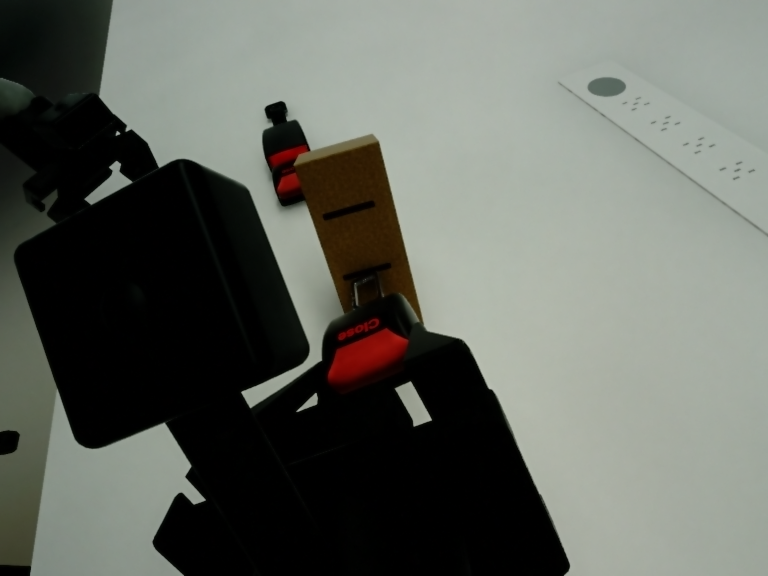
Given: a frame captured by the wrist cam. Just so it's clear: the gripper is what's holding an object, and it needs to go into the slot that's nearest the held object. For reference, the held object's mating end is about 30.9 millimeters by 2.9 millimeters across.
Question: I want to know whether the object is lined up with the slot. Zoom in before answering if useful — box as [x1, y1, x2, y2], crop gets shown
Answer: [260, 230, 450, 420]
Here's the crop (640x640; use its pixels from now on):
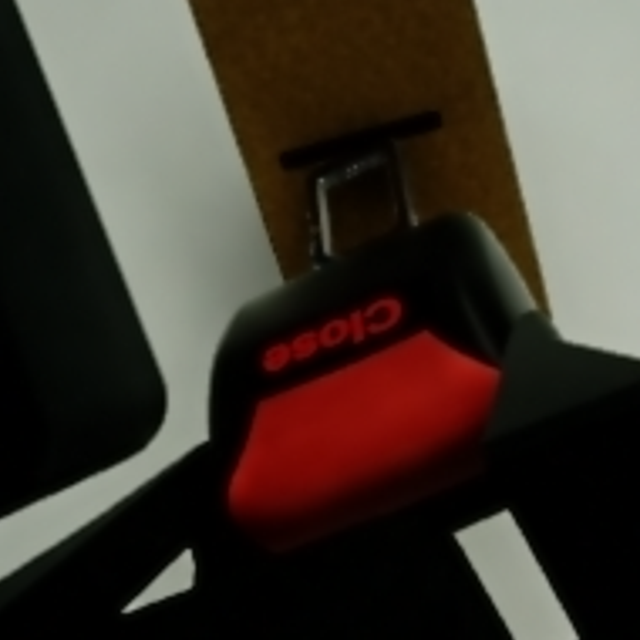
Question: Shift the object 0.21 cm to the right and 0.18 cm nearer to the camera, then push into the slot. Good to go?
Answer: No. Tilt the object's rear end 10 degrees nearer to the camera, pivoting on its leading end. Turn it 12 degrees clockwise, as seen from its rear end. Then make that move, and slide it straight in.
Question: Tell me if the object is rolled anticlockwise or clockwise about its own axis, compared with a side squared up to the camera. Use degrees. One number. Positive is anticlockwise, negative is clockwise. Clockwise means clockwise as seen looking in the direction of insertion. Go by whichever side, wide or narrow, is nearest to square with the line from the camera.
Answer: 20
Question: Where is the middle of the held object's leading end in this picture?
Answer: (352, 156)
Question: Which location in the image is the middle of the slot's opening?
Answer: (360, 140)
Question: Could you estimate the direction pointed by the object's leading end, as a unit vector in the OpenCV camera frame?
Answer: [-0.12, -0.58, 0.80]
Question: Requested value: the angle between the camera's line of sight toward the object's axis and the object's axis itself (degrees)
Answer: 34
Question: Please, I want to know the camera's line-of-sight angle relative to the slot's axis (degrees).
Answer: 24
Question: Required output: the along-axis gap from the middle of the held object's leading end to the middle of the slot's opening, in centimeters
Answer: 0.26
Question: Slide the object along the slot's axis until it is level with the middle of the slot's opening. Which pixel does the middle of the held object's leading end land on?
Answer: (351, 150)
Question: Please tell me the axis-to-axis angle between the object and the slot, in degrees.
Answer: 10
